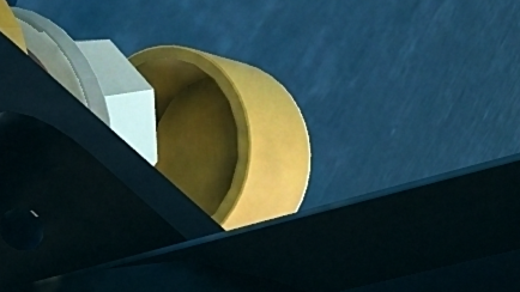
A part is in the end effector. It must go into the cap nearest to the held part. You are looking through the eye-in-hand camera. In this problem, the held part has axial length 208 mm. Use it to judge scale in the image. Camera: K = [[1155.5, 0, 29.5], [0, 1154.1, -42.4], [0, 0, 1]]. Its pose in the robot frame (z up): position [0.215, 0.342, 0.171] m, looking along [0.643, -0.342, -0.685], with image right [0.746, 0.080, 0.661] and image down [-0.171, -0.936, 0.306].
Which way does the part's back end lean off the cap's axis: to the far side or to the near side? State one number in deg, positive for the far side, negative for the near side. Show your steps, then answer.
Leading end at (85, 123)
10 mm back along its center line: (40, 131)
If it were straight, that would be at (38, 114)
The difference has a component of 3.2 px to the near side
At about 5.71 px/mm, that's 3.2 / 5.71 = 0.6 mm
Its back end leans asin(0.6 / 10) = 3° that way, so its leading end points to the far side
Answer: -3
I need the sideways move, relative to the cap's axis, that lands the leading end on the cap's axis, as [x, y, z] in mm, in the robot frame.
[-0.2, -0.5, 4.0]
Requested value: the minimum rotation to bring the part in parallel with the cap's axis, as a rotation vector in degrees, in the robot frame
[-3, -6, -10]
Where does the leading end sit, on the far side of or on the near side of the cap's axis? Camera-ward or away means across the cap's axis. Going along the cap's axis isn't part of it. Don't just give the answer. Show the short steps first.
Leading end at (85, 123), cap at (159, 147)
Gap along the axis ≈ 13.1 mm
Pushed straight in, it lands at (141, 132)
Its miss has a component of 20.5 px to the far side
Scale that way ≈ 5.63 px/mm
Offset = 20.5 / 5.63 = 3.6 mm
Answer: Far side
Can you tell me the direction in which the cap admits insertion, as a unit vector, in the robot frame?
[0.92, -0.39, 0.00]
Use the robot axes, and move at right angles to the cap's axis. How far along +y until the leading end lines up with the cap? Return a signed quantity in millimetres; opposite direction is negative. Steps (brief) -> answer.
Move toward the bottom of the picture ≈ 1.6 mm, along [-0.38, -0.88, 0.28]
Move to the far side ≈ -3.7 mm, along [-0.11, -0.26, -0.96]
y: 1.6 × -0.88 + -3.7 × -0.26 = -0.4 mm
Answer: -0.4
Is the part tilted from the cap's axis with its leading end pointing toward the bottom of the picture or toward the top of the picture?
Up
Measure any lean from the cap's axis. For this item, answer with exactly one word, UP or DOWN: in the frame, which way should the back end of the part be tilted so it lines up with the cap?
UP
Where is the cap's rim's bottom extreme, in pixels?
(145, 239)
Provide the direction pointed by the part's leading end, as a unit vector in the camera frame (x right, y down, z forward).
[0.63, 0.01, 0.77]
